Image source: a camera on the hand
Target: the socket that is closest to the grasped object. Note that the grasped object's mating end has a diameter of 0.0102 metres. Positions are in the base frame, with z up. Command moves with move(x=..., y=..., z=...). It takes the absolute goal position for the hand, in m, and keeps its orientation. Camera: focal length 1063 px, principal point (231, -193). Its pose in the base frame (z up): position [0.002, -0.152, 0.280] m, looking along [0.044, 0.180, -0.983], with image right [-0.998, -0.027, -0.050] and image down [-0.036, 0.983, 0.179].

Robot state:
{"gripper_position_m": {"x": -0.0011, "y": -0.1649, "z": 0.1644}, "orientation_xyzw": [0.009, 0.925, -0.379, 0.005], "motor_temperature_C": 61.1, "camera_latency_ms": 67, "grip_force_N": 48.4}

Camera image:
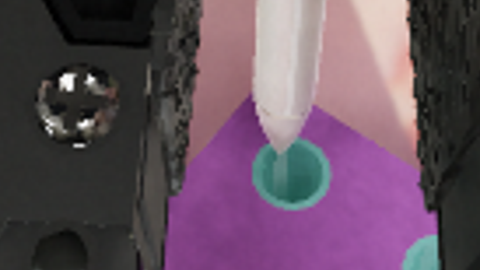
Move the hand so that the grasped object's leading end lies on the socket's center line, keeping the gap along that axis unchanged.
move(x=-0.0034, y=-0.1652, z=0.1640)
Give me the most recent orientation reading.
[0.009, 0.925, -0.379, 0.005]
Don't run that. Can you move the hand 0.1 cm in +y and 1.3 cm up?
move(x=-0.0011, y=-0.1639, z=0.1774)
